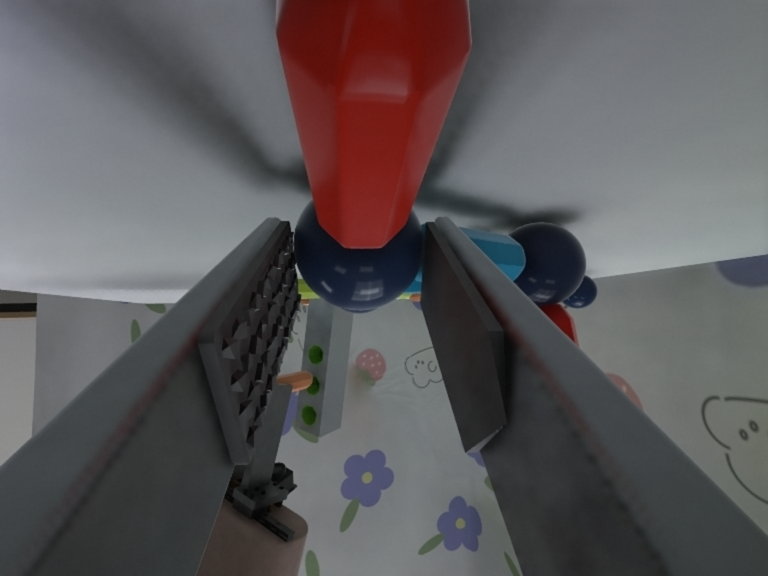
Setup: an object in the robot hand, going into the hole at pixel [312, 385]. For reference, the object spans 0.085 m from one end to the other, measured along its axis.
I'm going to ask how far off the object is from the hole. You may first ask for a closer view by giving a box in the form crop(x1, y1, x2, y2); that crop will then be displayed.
crop(250, 320, 350, 420)
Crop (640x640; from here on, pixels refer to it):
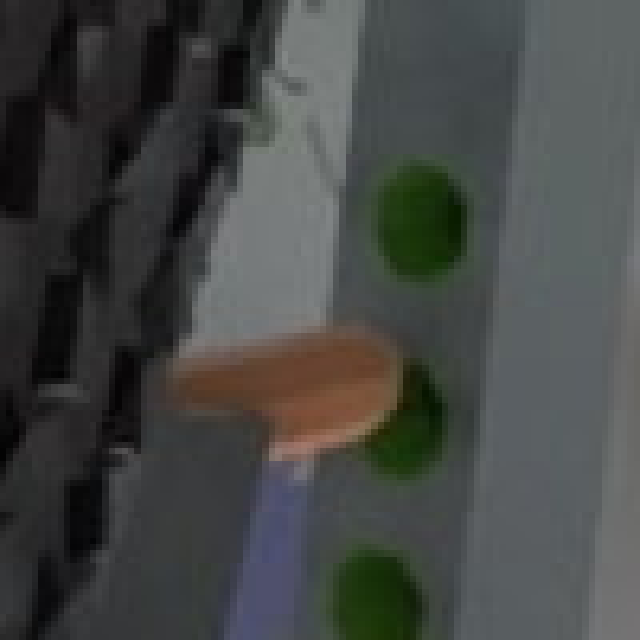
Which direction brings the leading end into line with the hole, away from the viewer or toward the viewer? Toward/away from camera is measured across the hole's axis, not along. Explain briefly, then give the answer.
Leading end at (379, 374), hole at (398, 416)
Gap along the axis ≈ 13.9 mm
Pushed straight in, it lands at (437, 359)
Its miss has a component of 48.9 px toward the viewer
Scale that way ≈ 4.34 px/mm
Offset = 48.9 / 4.34 = 11.3 mm
So: Away
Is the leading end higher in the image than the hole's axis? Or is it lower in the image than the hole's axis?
Higher
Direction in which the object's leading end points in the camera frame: [0.52, 0.06, 0.85]
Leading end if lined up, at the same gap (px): (340, 432)
